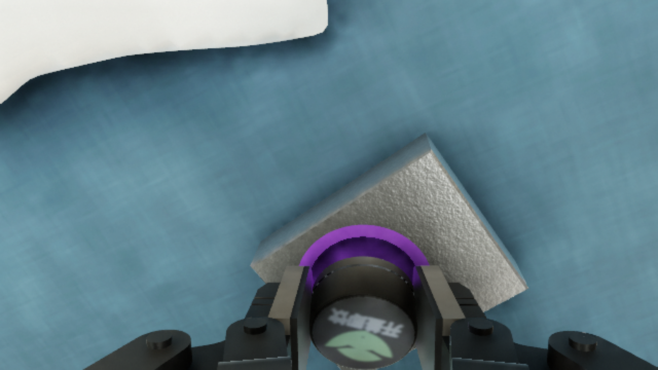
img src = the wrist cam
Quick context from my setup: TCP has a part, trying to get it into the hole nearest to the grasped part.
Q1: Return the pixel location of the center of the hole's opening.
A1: (364, 286)

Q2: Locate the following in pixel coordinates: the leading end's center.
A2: (363, 296)

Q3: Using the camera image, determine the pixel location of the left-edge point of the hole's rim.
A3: (308, 284)

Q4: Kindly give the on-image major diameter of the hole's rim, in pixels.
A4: 112 px

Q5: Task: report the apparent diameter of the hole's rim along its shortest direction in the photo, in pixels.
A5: 95 px

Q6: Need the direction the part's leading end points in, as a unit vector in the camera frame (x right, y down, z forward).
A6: [0.06, -0.52, 0.86]

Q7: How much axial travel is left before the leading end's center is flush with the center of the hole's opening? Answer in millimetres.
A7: 5.1 mm

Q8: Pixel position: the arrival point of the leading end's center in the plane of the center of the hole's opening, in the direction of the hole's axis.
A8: (363, 286)

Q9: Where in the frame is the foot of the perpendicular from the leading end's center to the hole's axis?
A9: (363, 296)

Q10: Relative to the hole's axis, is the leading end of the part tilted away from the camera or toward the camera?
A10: Toward

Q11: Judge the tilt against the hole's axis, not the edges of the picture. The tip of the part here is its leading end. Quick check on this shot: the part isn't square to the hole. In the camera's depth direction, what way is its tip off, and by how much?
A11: Toward the camera, 10°
